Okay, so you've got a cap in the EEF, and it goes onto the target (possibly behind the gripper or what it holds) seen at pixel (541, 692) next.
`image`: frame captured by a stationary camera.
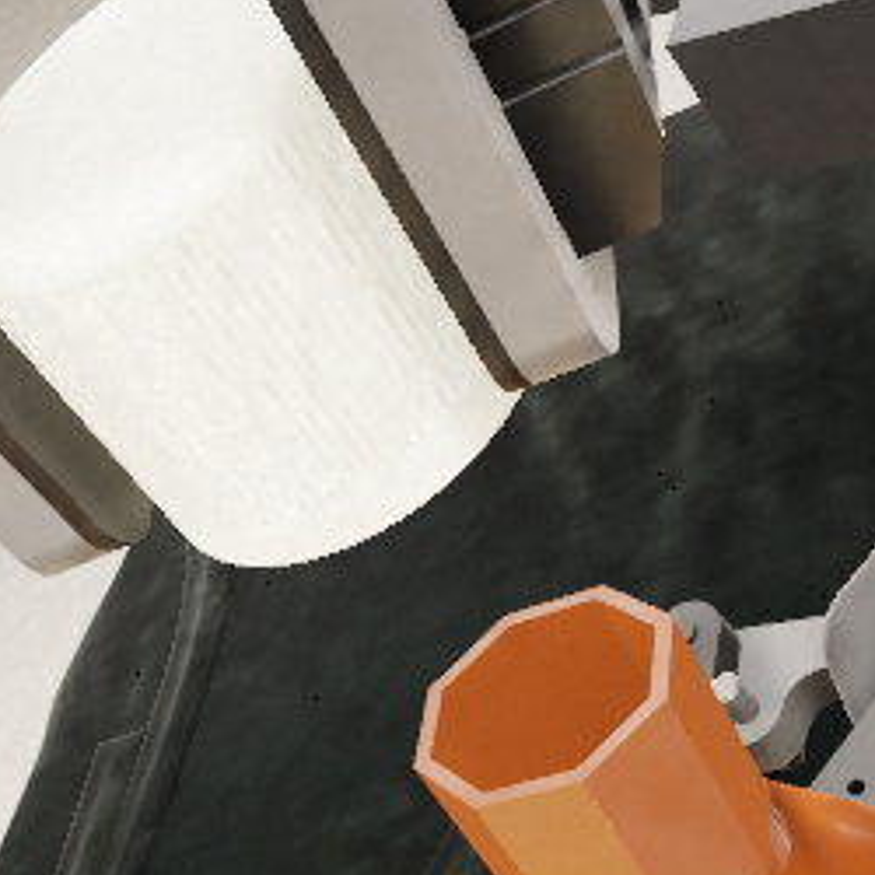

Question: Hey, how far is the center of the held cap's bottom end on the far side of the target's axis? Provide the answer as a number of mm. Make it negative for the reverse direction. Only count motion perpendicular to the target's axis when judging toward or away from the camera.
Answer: -0.1
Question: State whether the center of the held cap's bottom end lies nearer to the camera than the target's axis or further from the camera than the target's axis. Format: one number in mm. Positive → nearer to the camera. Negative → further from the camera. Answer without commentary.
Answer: 0.1
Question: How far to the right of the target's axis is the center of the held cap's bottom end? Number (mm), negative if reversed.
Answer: -0.3
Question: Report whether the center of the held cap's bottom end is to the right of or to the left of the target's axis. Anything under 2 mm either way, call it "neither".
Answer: neither
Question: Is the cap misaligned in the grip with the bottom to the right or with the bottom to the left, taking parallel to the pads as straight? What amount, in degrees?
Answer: 0°
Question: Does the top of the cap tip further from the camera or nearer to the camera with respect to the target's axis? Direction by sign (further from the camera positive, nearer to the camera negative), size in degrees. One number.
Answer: -8
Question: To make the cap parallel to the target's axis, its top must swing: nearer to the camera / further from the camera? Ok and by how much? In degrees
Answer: 8° further
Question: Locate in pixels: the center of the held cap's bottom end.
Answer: (348, 397)
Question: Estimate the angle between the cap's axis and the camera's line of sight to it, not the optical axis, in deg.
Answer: 57
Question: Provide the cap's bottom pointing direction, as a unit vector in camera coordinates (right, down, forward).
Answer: [0.49, 0.50, 0.71]
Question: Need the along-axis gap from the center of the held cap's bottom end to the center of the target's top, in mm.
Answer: 30.2
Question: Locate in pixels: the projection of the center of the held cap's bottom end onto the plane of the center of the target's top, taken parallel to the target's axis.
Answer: (539, 694)
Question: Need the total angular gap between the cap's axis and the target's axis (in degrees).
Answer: 8
